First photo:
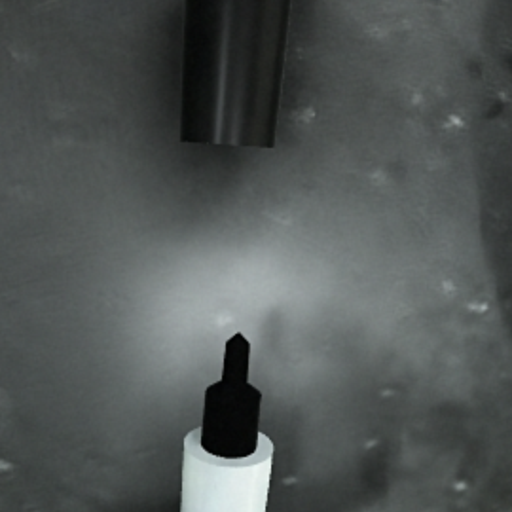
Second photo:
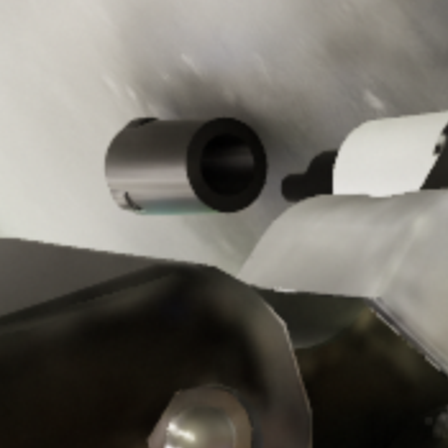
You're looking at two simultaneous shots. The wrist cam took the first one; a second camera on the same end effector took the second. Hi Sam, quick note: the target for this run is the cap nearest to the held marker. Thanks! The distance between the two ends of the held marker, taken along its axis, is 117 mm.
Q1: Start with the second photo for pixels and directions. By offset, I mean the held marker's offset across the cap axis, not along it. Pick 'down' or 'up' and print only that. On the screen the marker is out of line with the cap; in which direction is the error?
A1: down

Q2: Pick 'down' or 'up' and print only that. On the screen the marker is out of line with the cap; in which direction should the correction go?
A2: up

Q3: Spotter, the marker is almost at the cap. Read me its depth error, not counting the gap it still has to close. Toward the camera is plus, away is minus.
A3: +9 mm

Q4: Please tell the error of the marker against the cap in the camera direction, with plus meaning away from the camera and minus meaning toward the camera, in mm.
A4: -9 mm

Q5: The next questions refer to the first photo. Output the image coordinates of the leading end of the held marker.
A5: (238, 331)

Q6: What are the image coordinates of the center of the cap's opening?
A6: (227, 144)

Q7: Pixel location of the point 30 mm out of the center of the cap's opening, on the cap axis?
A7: (215, 315)

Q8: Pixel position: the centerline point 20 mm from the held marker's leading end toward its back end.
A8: (229, 439)

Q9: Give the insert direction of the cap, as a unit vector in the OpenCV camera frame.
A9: [0.07, -0.96, -0.26]

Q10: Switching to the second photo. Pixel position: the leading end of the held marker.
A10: (284, 188)

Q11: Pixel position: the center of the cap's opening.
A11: (227, 165)

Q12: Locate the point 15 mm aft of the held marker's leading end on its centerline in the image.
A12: (353, 186)

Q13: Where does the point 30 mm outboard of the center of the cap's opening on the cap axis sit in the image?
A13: (335, 158)

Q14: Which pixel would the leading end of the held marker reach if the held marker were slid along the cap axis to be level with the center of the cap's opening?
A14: (181, 189)

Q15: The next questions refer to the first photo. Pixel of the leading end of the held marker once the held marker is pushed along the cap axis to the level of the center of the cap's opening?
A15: (253, 146)
